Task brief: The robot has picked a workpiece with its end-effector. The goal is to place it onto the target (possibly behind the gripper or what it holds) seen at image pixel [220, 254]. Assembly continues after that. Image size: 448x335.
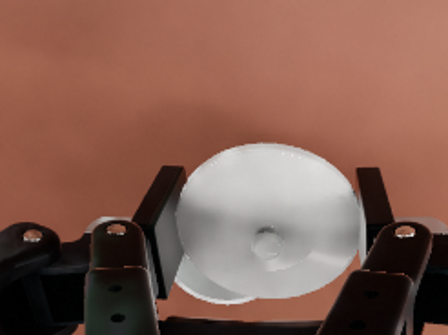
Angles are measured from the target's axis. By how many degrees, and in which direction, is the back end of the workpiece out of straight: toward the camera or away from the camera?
8°, away from the camera
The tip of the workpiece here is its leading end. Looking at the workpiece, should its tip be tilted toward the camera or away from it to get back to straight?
away
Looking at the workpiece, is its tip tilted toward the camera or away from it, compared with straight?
toward
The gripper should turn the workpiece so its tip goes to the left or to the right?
So the tip goes to the right.
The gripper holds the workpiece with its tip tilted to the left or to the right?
The tip is tilted to the left.
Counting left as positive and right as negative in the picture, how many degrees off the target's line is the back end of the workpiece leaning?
-3°
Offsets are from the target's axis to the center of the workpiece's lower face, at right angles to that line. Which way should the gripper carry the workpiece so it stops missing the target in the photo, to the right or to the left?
It should carry it to the left.
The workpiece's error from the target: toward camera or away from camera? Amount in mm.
Toward camera, 30.9 mm.
